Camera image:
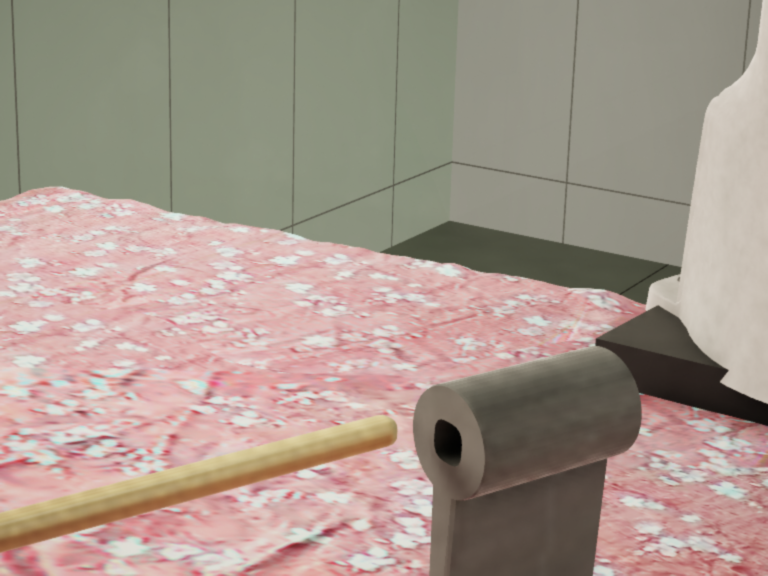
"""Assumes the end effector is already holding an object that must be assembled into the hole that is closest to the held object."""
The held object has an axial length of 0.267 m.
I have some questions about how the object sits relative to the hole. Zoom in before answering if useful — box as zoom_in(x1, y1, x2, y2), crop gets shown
zoom_in(270, 326, 520, 576)
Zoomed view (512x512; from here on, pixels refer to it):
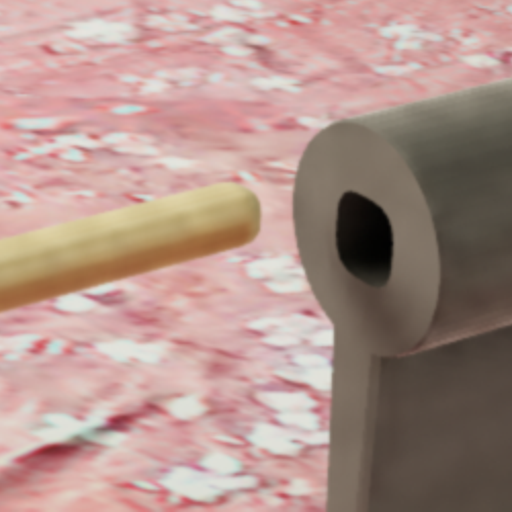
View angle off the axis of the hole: 55 degrees
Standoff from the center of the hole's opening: 8.4 mm
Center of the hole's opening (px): (364, 239)
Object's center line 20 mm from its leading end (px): (103, 248)
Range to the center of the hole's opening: 39.7 cm

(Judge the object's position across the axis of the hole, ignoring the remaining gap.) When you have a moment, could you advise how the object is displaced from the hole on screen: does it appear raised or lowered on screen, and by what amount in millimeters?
Raised, 6.5 mm

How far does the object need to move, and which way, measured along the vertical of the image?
6.5 mm toward the bottom

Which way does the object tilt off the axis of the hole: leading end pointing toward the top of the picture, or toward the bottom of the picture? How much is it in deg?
0 degrees
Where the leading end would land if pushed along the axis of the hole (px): (312, 193)
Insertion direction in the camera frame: [0.81, -0.16, 0.56]

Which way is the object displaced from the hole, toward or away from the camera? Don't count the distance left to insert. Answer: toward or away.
away

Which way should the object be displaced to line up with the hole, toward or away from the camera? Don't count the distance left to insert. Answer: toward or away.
toward
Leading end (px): (252, 209)
